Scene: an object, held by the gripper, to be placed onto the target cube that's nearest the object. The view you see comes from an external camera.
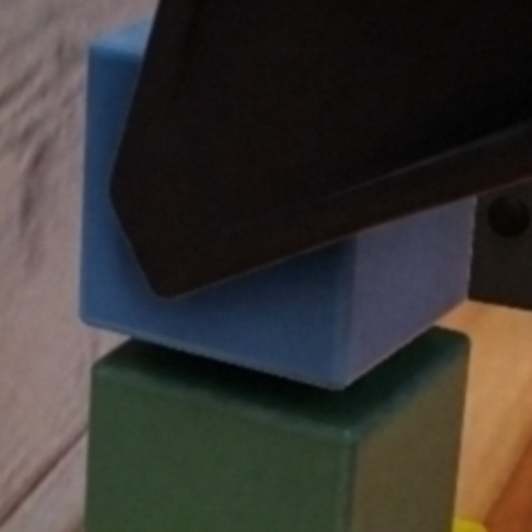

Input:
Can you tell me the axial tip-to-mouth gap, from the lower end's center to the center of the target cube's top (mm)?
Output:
3.7 mm

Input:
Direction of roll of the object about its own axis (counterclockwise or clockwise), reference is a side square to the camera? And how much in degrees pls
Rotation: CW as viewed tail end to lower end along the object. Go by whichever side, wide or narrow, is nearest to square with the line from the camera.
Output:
clockwise, 27 deg

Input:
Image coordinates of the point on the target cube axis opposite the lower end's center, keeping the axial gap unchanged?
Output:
(287, 311)

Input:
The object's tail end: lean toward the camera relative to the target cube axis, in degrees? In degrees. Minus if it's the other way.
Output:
-2

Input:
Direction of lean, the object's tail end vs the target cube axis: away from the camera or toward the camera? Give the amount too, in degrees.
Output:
away, 2 deg

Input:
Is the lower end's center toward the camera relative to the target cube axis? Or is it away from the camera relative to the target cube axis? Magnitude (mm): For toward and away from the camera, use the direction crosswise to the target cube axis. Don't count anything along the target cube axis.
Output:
toward, 1.1 mm

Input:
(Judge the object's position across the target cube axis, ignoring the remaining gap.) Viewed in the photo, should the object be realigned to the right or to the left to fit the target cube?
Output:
Right

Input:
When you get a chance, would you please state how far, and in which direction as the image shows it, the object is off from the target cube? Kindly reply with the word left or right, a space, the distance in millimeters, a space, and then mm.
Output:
left 1.2 mm

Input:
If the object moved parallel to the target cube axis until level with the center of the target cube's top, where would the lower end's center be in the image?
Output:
(272, 349)

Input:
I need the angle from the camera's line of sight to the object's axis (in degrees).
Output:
69 deg

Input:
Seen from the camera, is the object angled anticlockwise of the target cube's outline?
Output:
No

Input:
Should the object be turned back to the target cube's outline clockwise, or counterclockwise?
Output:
counterclockwise

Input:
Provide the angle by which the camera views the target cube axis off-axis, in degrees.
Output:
66 deg

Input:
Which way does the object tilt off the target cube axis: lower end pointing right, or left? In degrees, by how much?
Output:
0 deg

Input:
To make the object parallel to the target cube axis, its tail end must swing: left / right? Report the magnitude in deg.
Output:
0 deg

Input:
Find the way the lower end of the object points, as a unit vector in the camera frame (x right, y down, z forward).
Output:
[-0.04, 0.93, 0.36]

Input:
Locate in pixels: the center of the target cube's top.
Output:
(284, 345)
